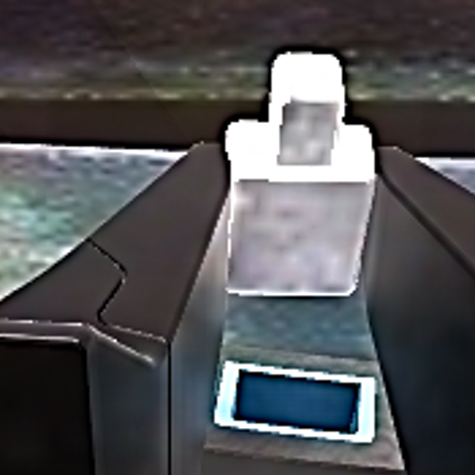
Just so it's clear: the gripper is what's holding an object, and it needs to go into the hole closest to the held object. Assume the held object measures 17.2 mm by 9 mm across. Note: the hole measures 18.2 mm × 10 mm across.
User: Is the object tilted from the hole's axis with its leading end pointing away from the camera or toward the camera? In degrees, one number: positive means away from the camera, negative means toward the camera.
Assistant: 9

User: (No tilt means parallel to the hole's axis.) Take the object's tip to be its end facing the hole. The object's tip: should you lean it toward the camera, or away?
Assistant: toward

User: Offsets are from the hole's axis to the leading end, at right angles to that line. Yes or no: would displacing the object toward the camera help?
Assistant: Yes

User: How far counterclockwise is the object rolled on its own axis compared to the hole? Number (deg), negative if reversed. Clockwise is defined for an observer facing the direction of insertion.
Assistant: 7

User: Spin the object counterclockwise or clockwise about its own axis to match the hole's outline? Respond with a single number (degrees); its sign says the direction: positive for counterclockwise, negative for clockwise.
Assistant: -7

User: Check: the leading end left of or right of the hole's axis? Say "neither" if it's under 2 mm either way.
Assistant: left

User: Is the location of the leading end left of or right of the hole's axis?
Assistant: left

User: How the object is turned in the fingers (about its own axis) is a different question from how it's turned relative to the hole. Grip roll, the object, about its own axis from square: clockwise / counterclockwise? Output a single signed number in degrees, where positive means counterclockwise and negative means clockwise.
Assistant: -1
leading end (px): (287, 270)
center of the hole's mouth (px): (296, 401)
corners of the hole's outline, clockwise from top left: (238, 369), (360, 383), (358, 435), (229, 419)
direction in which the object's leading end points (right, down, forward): [-0.02, 0.79, 0.61]
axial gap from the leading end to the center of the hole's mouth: 22.2 mm
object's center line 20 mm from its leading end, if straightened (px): (301, 142)
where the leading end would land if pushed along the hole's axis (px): (273, 382)
